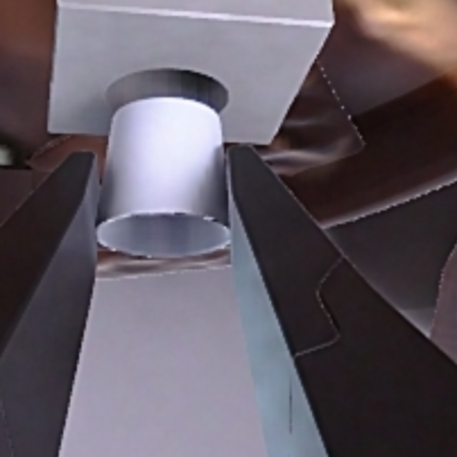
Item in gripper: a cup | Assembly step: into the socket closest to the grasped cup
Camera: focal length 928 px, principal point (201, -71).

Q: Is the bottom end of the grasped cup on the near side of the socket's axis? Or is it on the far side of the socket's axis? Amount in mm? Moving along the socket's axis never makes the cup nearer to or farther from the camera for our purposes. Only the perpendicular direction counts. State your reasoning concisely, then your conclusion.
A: Leading end at (166, 120), socket at (166, 98)
Gap along the axis ≈ 6.1 mm
Pushed straight in, it lands at (166, 87)
Its miss has a component of 11.1 px to the near side
Scale that way ≈ 2.68 px/mm
Offset = 11.1 / 2.68 = 4.1 mm
=> Near side, 4.1 mm
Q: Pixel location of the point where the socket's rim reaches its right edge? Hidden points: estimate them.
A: (229, 98)
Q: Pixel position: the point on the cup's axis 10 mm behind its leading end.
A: (165, 177)
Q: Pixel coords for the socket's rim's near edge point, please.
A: (167, 68)
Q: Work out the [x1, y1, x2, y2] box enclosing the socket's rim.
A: [103, 68, 229, 126]
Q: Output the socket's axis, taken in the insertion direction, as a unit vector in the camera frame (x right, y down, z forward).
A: [-0.02, -0.80, 0.61]
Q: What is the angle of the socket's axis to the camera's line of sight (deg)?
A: 63°
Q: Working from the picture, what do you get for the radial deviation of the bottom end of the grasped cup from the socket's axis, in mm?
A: 4.2 mm
